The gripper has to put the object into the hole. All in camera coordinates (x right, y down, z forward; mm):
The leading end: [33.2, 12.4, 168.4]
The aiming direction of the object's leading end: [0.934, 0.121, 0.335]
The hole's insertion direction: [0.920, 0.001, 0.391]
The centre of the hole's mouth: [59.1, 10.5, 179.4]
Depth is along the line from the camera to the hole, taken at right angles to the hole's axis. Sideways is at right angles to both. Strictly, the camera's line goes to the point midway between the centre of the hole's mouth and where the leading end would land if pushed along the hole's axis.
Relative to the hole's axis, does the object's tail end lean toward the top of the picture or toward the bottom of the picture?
up

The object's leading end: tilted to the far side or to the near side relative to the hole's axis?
near side

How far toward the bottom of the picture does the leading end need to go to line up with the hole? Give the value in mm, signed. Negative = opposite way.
-2
